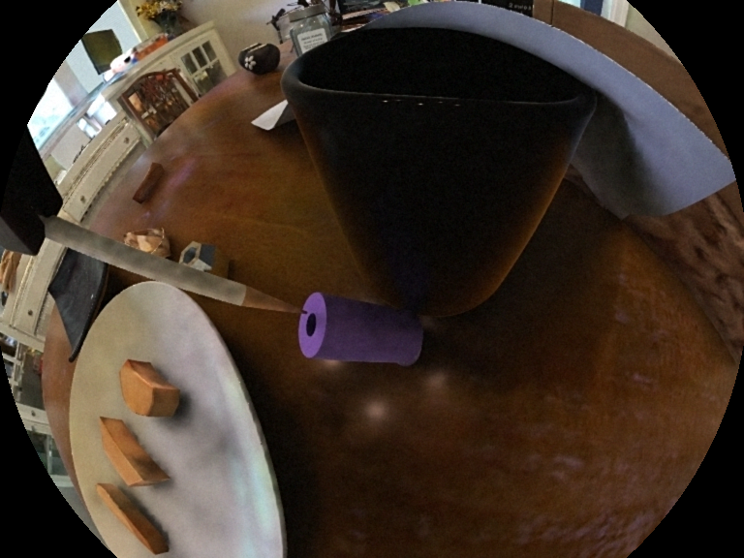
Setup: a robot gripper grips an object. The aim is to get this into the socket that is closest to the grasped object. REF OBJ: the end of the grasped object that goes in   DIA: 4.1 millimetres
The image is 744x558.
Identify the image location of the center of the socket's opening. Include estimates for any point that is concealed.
[311, 324]
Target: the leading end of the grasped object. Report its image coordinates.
[306, 312]
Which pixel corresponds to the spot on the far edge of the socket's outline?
[306, 323]
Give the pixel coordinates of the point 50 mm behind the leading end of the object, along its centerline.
[140, 262]
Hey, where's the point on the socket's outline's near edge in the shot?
[315, 325]
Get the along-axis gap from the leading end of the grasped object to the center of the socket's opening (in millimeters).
1.8 mm
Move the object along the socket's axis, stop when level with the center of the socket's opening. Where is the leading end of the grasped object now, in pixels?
[312, 313]
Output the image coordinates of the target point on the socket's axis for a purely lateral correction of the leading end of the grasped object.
[305, 323]
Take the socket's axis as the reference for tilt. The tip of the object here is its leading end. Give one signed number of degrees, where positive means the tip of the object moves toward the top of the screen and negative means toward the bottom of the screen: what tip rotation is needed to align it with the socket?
4
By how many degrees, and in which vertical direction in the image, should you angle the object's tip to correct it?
4° up
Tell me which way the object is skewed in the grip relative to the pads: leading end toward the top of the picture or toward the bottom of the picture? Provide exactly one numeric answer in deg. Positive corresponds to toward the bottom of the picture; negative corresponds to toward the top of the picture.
0
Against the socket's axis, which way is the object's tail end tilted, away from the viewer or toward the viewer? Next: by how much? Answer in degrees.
toward, 7°
